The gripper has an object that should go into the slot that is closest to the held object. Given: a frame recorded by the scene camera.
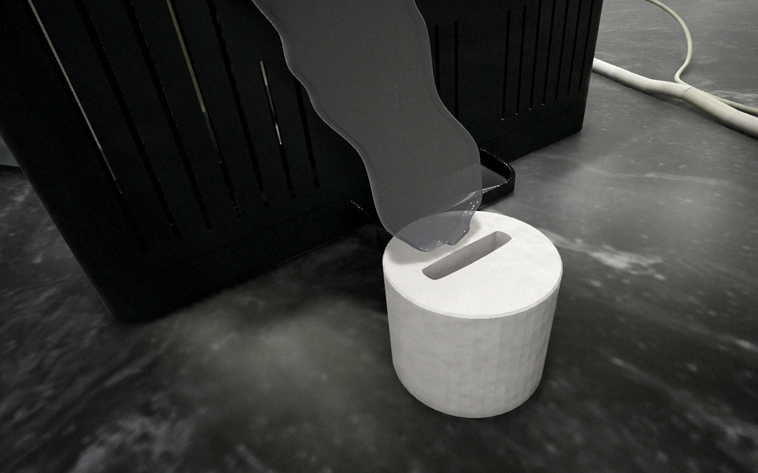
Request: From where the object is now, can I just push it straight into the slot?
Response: Not yet. Tilt the object's back end 19° right and 14° to the far side, pivoting on its bottom. Move the object 2.5 mm right and 3.6 mm to the near side. Then guide it straight in.
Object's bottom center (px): [459, 238]
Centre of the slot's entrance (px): [469, 254]
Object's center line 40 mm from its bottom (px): [391, 99]
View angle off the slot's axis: 54°
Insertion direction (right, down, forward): [0.09, 0.83, 0.56]
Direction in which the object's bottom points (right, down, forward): [0.43, 0.64, 0.64]
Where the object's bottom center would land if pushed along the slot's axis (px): [458, 245]
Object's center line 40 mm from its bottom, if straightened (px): [463, 65]
